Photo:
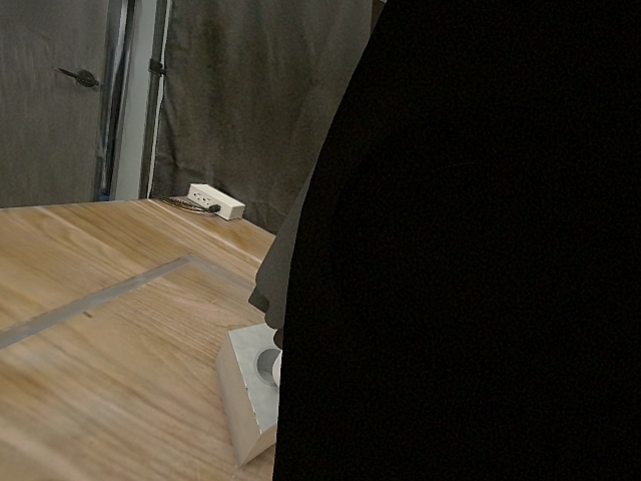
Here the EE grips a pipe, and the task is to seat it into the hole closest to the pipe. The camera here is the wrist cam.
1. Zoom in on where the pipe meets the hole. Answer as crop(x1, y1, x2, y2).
crop(230, 320, 350, 440)
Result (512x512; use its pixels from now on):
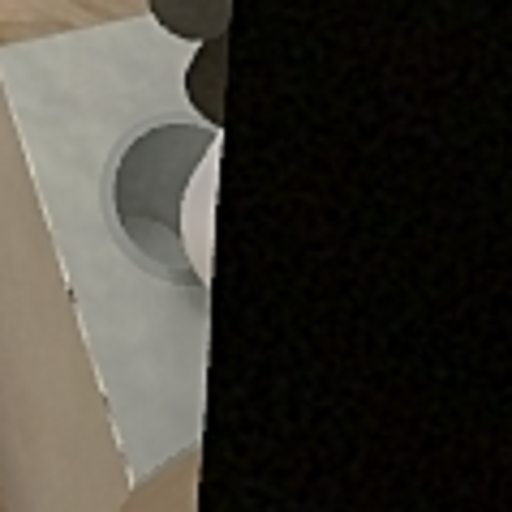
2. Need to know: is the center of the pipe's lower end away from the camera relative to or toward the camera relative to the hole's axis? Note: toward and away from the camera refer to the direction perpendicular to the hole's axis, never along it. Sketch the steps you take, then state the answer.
Bottom at [253, 222], hole at [187, 191]
Gap along the axis ≈ 16.1 mm
Pushed straight in, it lands at [226, 266]
Its miss has a component of 36.9 px toward the camera
Scale that way ≈ 4.13 px/mm
Offset = 36.9 / 4.13 = 8.9 mm
So: Toward
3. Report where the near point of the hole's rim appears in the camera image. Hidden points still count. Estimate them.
[145, 254]
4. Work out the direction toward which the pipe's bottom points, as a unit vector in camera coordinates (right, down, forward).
[-0.44, 0.79, 0.42]
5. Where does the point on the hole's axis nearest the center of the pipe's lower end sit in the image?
[212, 147]
